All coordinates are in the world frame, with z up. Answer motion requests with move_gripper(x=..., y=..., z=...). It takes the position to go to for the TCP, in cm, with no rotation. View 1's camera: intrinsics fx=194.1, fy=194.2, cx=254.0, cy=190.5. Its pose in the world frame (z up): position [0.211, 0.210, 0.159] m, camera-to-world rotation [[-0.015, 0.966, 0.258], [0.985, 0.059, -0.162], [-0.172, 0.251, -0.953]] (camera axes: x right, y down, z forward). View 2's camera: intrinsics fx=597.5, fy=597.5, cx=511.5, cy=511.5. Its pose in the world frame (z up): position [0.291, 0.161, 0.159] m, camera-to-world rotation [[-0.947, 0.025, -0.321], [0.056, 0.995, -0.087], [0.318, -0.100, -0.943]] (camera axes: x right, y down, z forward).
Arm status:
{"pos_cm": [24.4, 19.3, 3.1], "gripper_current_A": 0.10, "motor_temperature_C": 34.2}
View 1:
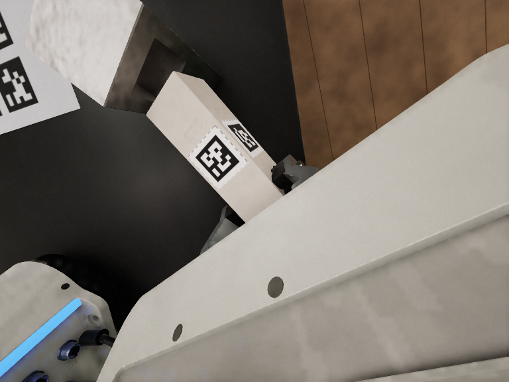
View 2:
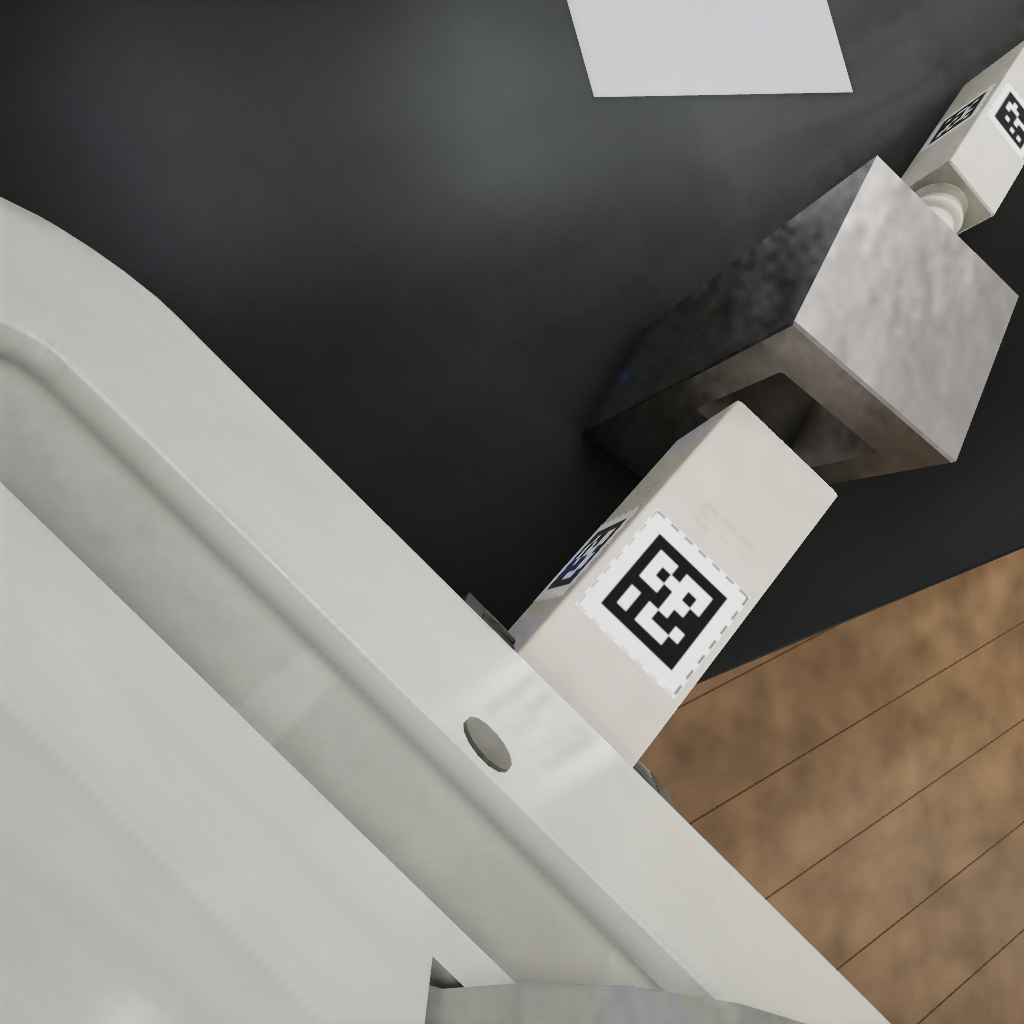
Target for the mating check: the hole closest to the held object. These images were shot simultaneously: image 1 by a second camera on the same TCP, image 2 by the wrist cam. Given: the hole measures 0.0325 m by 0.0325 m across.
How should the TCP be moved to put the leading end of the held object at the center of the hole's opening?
move_gripper(x=23.3, y=18.4, z=3.0)
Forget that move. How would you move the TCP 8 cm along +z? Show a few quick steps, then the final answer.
Now at [24.4, 19.3, 3.1]
Move by [0.0, 0.0, 8.0]
x: 24.4 + 0.0 = 24.4
y: 19.3 + 0.0 = 19.3
z: 3.1 + 8.0 = 11.1
=> move_gripper(x=24.4, y=19.3, z=11.1)
